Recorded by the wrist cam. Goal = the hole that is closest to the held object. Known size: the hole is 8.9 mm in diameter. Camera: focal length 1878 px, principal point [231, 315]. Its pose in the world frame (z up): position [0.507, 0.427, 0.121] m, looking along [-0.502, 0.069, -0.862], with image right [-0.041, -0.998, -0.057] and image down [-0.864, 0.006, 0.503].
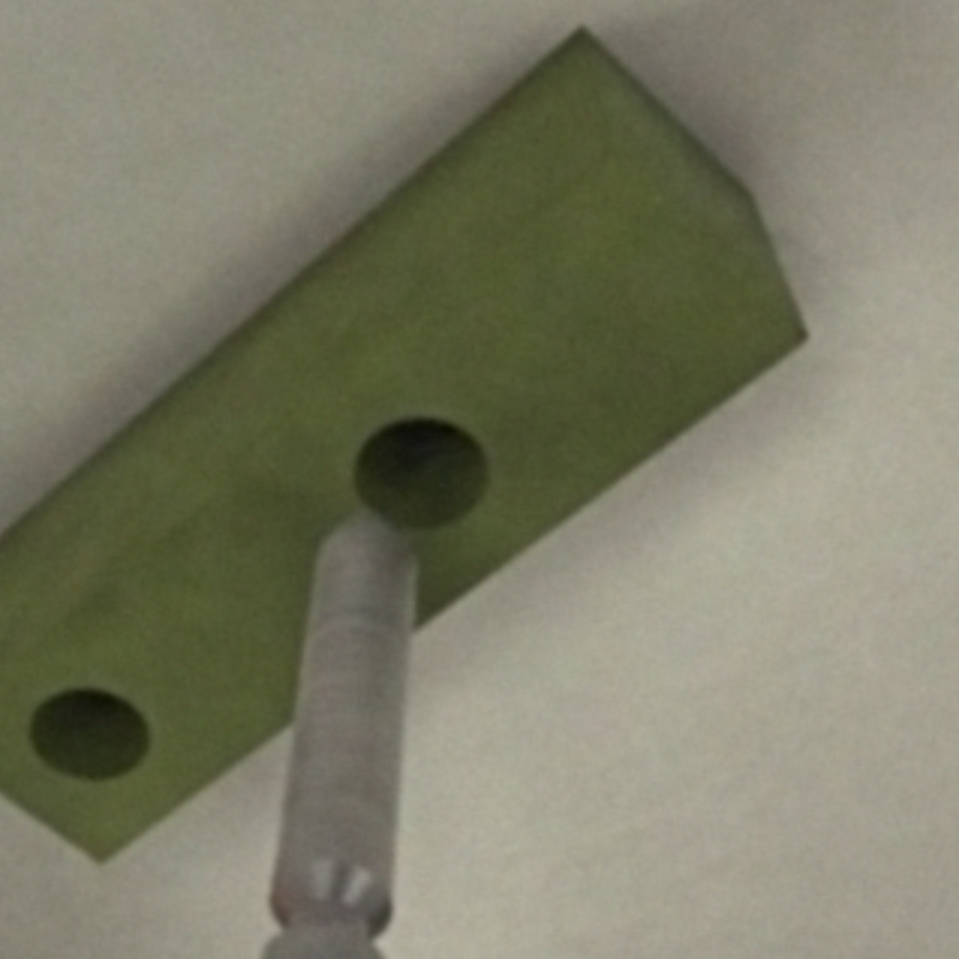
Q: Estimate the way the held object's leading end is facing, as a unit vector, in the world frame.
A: [-0.01, -0.07, -1.00]
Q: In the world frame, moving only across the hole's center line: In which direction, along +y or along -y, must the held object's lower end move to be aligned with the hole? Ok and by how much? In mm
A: 3.3 mm -y
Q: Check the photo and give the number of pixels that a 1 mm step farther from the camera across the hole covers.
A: 12.6
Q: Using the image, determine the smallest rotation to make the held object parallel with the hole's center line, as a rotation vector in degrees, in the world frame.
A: [4, -1, 0]
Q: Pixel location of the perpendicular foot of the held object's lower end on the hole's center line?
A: [424, 536]
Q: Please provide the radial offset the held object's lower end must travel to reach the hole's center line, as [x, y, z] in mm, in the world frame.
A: [-0.4, -3.3, 0.0]
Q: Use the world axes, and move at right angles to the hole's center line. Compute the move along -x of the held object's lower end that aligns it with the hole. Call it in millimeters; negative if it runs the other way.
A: 0.4
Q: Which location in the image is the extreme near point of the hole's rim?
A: [419, 417]
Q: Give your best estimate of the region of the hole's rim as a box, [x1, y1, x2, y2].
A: [352, 417, 490, 529]
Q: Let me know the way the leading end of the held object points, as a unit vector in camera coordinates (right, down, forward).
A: [0.13, -0.49, 0.86]
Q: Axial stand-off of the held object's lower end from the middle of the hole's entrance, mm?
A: 6.7 mm
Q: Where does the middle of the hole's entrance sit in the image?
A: [421, 474]
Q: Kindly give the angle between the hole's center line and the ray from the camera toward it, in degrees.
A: 35
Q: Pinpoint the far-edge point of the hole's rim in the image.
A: [422, 529]
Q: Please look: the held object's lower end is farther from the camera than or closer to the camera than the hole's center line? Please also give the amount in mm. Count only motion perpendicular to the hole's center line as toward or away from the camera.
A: 0.5 mm closer
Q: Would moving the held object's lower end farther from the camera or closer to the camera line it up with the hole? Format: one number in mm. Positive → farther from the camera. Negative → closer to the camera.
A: 0.5
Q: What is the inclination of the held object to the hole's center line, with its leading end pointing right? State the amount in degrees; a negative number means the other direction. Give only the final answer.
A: 4
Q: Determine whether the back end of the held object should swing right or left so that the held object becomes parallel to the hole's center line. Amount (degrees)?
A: 4 degrees right
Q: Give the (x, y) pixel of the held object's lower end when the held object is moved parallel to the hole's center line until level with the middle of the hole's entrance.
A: [369, 469]
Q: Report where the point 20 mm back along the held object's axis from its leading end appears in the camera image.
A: [346, 754]
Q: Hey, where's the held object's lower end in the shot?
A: [370, 531]
